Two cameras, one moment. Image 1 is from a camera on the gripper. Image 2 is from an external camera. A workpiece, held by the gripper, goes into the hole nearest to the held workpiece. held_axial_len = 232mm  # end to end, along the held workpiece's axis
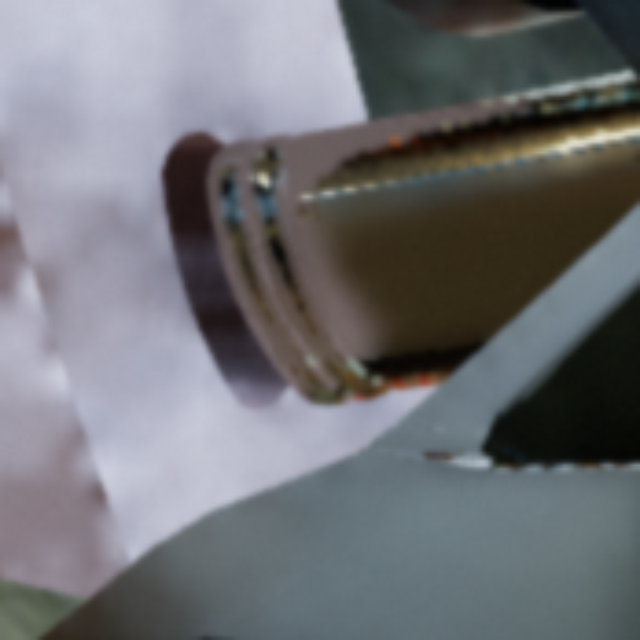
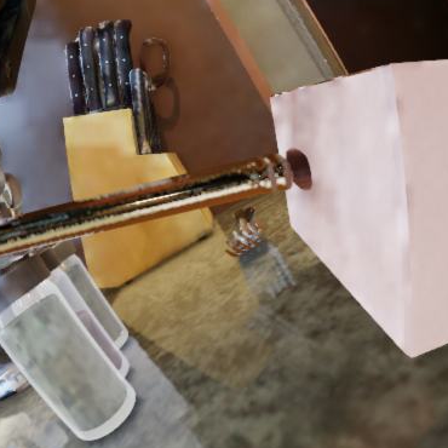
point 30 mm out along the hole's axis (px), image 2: (170, 194)

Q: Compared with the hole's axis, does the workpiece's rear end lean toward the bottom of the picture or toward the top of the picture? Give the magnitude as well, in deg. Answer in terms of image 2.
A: down, 1°

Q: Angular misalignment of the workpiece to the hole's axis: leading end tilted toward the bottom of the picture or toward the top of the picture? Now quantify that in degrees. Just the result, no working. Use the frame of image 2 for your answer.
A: up, 1°
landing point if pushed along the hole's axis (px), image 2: (297, 166)

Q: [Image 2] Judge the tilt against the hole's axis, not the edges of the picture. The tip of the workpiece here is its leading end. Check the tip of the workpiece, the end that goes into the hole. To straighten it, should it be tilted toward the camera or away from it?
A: Toward the camera

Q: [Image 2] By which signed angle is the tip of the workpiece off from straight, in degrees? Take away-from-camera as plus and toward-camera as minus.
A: +8°

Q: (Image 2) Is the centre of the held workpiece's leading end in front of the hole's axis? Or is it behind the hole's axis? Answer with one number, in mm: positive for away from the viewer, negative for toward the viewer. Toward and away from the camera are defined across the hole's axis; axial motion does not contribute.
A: 0.2
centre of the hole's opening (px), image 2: (297, 168)
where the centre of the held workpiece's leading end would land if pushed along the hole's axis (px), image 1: (227, 277)
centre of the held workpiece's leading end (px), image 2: (283, 169)
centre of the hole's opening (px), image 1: (230, 272)
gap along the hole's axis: 3.4 mm
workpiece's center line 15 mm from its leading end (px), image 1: (410, 254)
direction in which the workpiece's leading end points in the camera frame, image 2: [0.93, -0.23, 0.30]
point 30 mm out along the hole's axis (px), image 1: (560, 275)
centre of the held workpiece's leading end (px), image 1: (260, 278)
